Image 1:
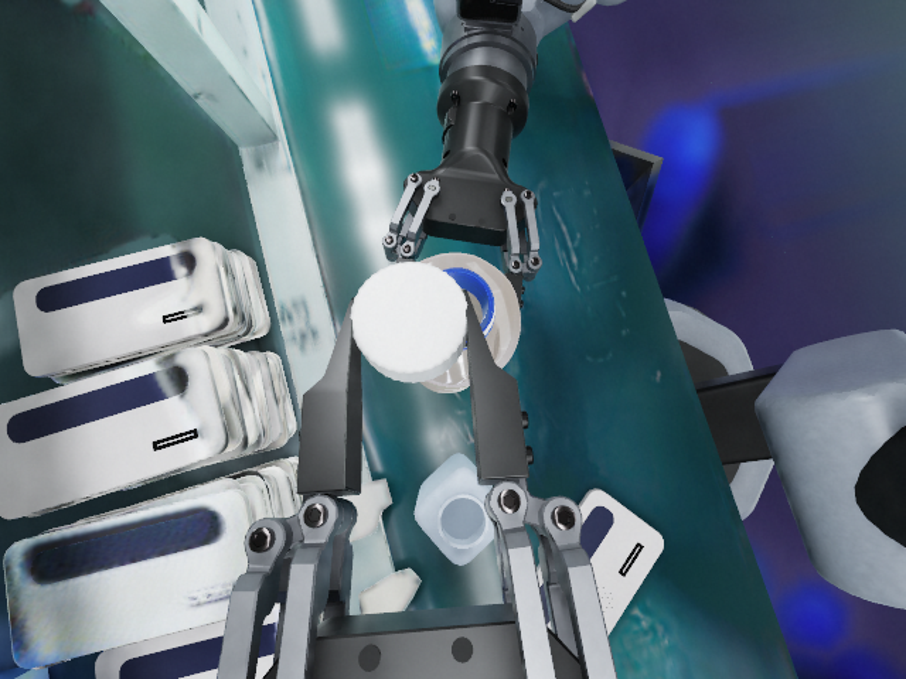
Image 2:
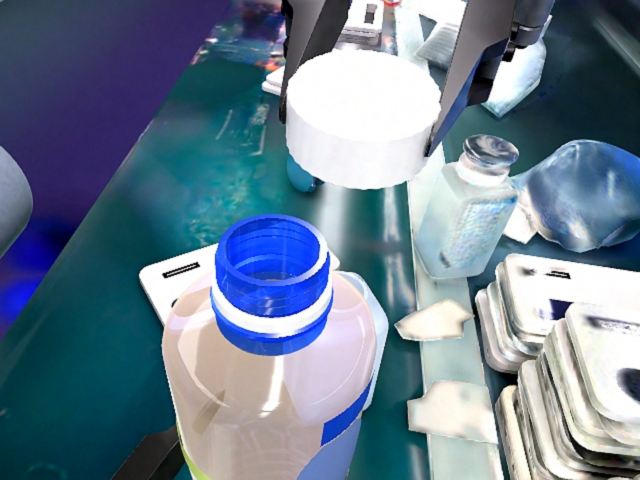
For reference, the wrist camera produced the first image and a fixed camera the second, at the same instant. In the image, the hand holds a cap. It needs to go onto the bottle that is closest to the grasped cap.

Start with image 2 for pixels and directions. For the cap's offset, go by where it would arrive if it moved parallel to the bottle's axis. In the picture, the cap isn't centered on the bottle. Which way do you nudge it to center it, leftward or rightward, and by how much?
Leftward, 20.1 mm
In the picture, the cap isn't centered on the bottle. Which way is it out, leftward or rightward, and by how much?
Rightward, 20.1 mm
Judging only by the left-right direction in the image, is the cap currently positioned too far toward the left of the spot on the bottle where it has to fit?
No
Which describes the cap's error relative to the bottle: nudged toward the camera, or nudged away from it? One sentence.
It's nudged away from the camera.
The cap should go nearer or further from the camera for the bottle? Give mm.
Nearer, 10.2 mm.
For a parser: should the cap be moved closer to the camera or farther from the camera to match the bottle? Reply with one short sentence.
It should be moved closer to the camera.
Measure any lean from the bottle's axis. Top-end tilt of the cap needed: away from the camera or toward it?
The top end needs tilting 8° away from the camera.
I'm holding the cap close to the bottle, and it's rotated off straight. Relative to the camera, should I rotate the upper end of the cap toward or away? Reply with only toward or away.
away
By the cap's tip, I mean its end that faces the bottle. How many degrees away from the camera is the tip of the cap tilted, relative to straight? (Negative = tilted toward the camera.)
8°
